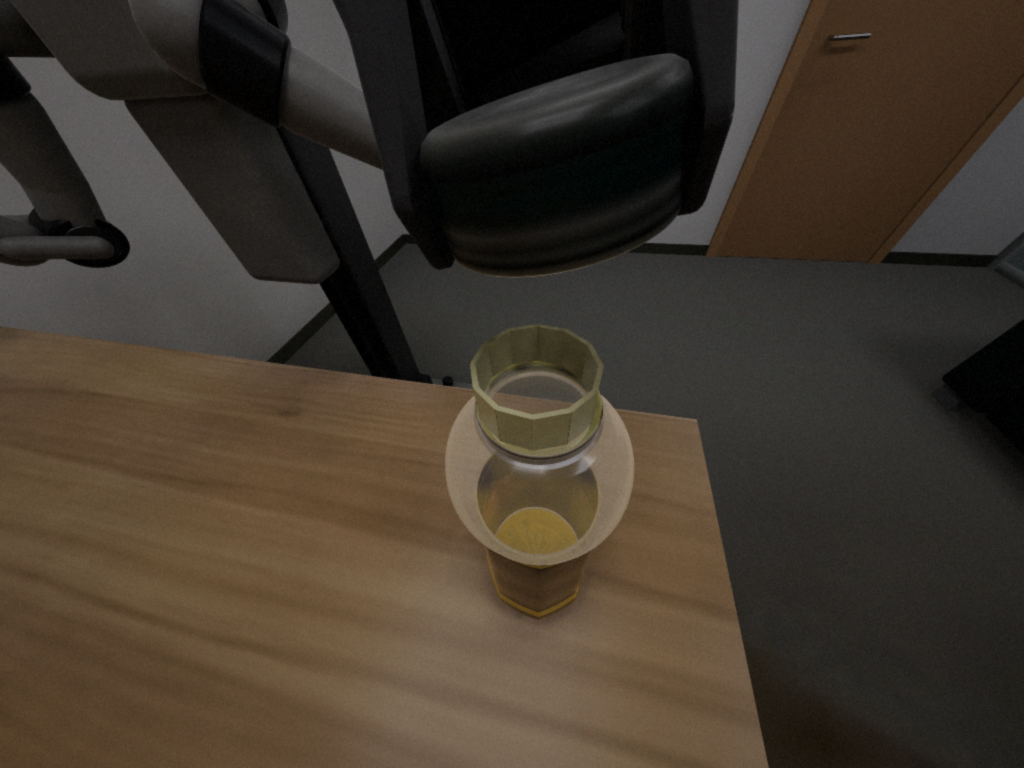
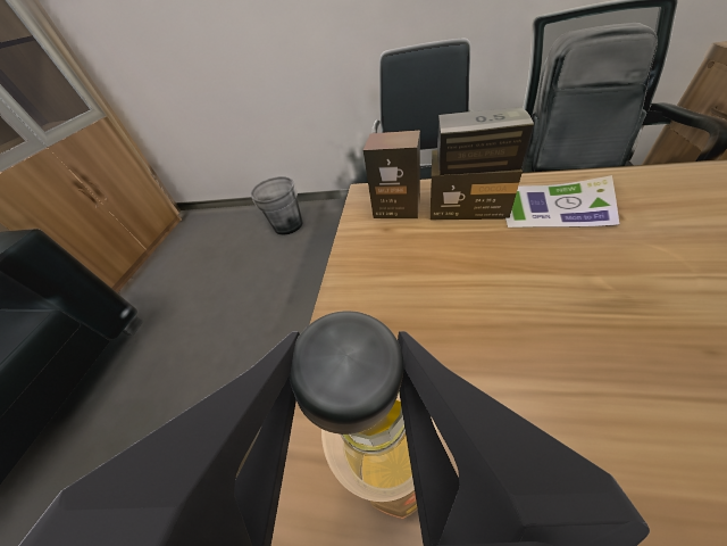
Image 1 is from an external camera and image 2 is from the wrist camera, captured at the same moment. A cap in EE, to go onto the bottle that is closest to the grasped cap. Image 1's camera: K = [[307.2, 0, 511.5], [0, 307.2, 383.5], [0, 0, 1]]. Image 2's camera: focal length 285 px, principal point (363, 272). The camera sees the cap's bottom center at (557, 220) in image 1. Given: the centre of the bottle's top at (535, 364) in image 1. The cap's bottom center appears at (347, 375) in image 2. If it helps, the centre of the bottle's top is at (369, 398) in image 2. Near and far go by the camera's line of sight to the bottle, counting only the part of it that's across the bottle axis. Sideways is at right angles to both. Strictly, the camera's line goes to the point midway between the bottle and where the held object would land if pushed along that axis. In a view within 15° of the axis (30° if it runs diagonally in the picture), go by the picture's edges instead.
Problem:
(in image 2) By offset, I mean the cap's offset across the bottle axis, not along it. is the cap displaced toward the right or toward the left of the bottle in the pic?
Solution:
toward the left

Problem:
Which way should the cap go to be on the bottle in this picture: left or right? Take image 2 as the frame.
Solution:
right

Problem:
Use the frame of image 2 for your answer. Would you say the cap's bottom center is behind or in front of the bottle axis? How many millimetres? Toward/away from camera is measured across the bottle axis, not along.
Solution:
1.2 mm in front

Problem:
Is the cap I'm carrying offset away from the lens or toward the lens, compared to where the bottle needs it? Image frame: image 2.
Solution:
It's offset toward the lens.

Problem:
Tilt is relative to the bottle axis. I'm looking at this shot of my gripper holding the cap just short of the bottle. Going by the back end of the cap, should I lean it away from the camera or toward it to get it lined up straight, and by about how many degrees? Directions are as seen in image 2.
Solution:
Away from the camera, 5°

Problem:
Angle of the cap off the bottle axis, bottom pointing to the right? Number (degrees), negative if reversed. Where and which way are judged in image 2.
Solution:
-9

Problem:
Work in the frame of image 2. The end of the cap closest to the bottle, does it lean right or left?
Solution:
It leans left.

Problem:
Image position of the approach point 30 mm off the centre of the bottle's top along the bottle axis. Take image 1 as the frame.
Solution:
(535, 256)

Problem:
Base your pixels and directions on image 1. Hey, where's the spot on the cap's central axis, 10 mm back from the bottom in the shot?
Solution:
(549, 158)

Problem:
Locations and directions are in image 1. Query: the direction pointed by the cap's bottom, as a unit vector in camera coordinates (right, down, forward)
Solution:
[0.24, 0.67, 0.70]

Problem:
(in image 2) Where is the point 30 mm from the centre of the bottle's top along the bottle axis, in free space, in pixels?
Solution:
(359, 373)

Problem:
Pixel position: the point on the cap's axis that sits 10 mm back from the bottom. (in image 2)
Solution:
(346, 365)

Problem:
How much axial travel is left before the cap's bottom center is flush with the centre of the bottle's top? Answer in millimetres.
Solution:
35.4 mm

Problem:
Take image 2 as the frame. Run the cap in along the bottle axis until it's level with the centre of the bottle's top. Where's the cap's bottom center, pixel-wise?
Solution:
(360, 405)

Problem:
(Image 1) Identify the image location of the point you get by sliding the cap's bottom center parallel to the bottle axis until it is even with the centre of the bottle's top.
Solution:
(550, 357)
